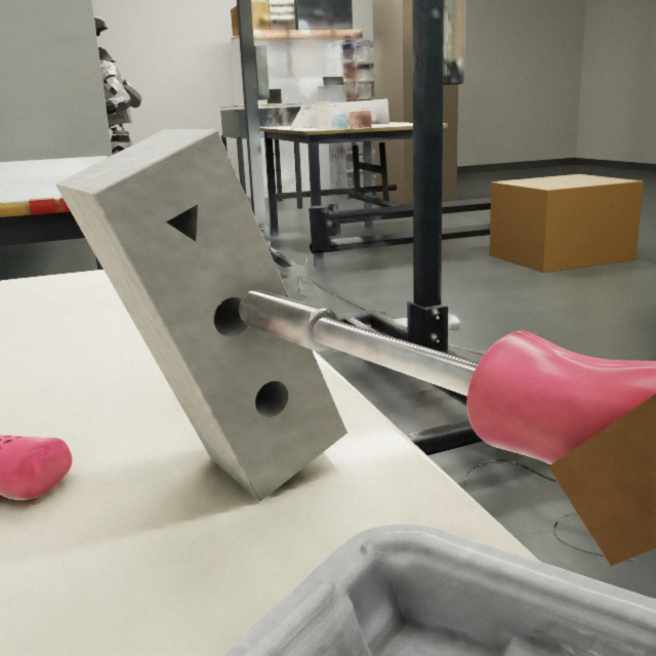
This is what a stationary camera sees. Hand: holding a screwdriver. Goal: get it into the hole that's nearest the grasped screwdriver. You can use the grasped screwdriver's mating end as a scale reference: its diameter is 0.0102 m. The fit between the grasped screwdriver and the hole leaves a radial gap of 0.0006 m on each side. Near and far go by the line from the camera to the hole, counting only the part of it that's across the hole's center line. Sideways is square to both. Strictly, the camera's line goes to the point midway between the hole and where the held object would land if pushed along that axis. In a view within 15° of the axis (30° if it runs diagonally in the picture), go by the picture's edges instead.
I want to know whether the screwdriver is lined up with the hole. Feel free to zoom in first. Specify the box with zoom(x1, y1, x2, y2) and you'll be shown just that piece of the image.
zoom(210, 220, 380, 390)
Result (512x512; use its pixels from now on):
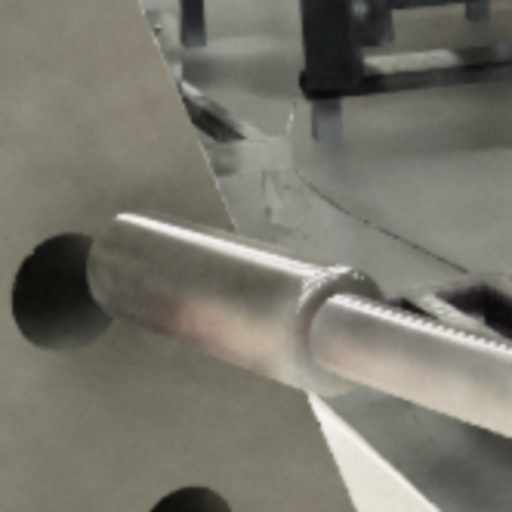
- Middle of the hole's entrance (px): (67, 293)
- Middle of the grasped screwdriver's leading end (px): (135, 265)
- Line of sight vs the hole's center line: 30°
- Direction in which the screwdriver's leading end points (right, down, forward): [-0.55, -0.18, 0.81]
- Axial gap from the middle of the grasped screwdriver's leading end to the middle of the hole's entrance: 8.7 mm
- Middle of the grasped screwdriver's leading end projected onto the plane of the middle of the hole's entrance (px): (90, 245)
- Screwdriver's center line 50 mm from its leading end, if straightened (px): (475, 413)

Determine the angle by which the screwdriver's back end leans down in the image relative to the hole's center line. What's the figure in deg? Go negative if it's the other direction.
-2

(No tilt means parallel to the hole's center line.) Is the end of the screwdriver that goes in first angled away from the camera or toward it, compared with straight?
away

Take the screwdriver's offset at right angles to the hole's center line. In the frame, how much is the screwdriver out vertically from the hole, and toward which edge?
4.9 mm, toward the top edge

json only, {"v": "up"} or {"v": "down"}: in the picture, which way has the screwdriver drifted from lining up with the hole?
{"v": "up"}
